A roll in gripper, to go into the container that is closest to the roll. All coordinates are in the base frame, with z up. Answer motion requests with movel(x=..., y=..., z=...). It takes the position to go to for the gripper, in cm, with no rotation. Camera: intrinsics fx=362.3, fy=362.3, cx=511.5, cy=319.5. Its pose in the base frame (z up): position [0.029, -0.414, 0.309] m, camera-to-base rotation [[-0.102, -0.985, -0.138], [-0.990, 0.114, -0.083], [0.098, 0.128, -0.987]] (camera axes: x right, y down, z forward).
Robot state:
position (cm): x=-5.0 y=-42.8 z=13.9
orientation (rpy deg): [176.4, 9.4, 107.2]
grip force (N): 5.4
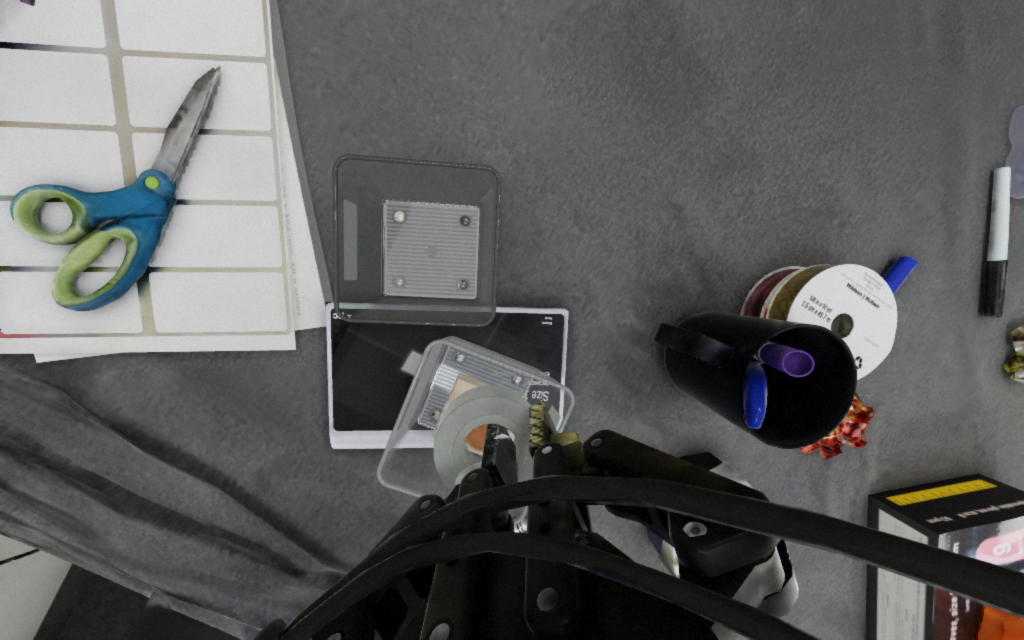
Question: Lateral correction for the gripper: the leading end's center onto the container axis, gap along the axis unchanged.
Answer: movel(x=-6.6, y=-42.0, z=13.9)
